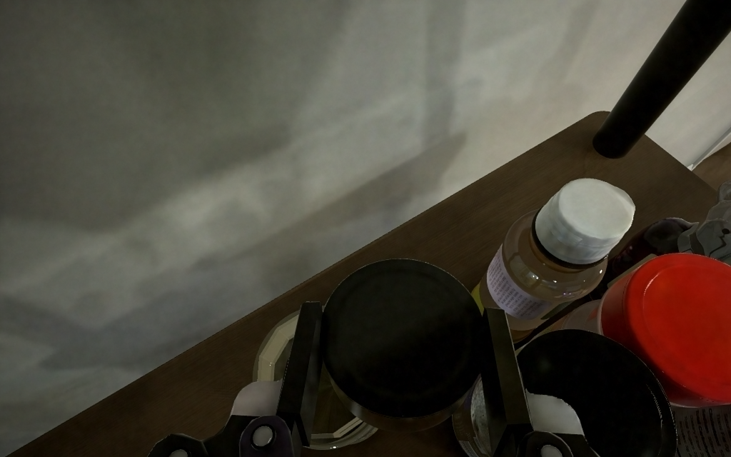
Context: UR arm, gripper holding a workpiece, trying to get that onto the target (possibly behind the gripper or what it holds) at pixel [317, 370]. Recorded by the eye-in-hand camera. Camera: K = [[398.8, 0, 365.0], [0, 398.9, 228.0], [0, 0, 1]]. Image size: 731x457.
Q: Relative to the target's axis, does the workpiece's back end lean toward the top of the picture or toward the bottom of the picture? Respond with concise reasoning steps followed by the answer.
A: Leading end at (400, 351)
20 mm back along its center line: (401, 329)
If it were straight, that would be at (401, 340)
The difference has a component of 11.2 px toward the top of the picture
At about 3.1 px/mm, that's 11.2 / 3.1 = 3.6 mm
Its back end leans asin(3.6 / 20) = 10° that way, so its leading end points toward the bottom of the picture
So: Up
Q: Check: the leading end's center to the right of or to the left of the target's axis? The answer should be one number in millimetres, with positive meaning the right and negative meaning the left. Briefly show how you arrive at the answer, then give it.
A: Leading end at (400, 351), target at (317, 370)
Gap along the axis ≈ 8.3 mm
Pushed straight on, it lands at (399, 355)
Its miss has a component of 81.7 px to the right
Scale that way ≈ 2.59 px/mm
Offset = 81.7 / 2.59 = 31.5 mm
So: 31.5
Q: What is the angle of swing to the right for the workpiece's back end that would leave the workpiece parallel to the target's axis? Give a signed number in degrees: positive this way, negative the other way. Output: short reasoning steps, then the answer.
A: Leading end at (400, 351)
20 mm back along its center line: (401, 329)
If it were straight, that would be at (401, 340)
The difference has a component of 0.7 px to the right
At about 3.07 px/mm, that's 0.7 / 3.07 = 0.2 mm
Its back end leans asin(0.2 / 20) = 1° that way, so its leading end points to the left
So: -1
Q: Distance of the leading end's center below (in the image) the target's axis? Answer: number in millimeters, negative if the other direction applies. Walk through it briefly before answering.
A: Leading end at (400, 351), target at (317, 370)
Gap along the axis ≈ 8.3 mm
Pushed straight on, it lands at (399, 355)
Its miss has a component of 13.7 px toward the top of the picture
Scale that way ≈ 2.71 px/mm
Offset = 13.7 / 2.71 = 5.1 mm
So: -5.1
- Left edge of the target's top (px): (255, 370)
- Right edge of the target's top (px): (380, 369)
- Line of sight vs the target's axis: 12°
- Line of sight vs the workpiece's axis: 20°
